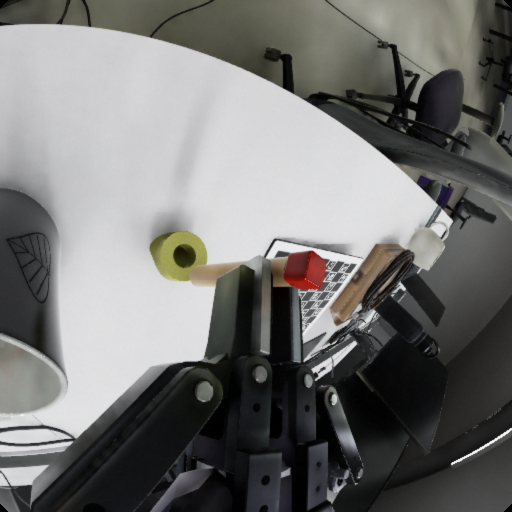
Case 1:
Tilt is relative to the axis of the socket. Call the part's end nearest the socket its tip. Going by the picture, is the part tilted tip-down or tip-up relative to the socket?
tip-up

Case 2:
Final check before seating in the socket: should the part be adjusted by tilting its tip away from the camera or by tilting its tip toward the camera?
It should be adjusted by tilting its tip 5° away from the camera.

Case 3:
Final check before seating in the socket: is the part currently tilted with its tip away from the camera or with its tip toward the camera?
It is tilted with its tip 5° toward the camera.

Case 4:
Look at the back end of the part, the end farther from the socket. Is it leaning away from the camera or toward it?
Away

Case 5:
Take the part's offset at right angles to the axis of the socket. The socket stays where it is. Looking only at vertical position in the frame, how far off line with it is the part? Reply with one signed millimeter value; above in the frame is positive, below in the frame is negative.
-14.4 mm

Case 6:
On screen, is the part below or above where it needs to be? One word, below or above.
below
